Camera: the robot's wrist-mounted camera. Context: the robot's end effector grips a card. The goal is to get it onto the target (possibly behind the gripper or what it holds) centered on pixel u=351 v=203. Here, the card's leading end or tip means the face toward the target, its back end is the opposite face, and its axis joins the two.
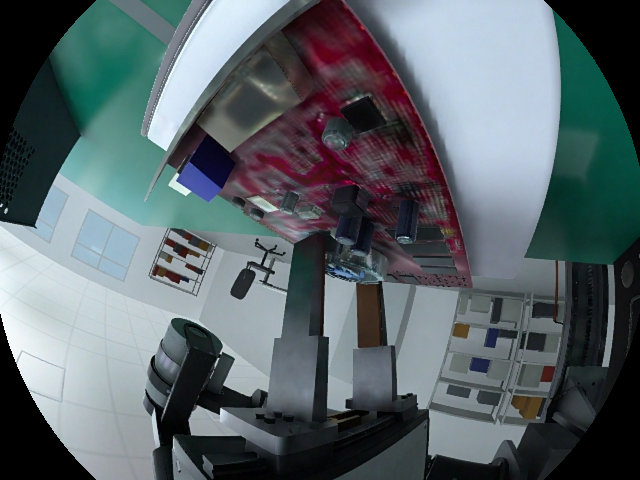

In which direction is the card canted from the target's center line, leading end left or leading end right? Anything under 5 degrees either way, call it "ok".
ok
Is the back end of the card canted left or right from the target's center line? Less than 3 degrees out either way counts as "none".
none
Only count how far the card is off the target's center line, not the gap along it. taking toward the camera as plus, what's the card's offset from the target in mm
-16.8 mm
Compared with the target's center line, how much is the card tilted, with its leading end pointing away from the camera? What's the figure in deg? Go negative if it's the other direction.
1
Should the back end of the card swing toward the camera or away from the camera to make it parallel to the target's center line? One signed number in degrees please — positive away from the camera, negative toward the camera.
1
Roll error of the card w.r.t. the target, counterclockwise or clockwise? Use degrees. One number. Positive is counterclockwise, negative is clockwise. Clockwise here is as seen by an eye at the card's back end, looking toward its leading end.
3
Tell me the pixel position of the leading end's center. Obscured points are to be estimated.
(347, 232)
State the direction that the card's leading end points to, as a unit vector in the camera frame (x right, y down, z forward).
[0.27, -0.91, 0.31]
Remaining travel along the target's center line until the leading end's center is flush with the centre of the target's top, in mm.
6.0 mm
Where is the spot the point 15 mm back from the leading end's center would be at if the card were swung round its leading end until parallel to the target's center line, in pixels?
(338, 262)
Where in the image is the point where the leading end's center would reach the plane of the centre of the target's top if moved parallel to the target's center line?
(351, 220)
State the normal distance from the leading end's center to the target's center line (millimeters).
16.9 mm
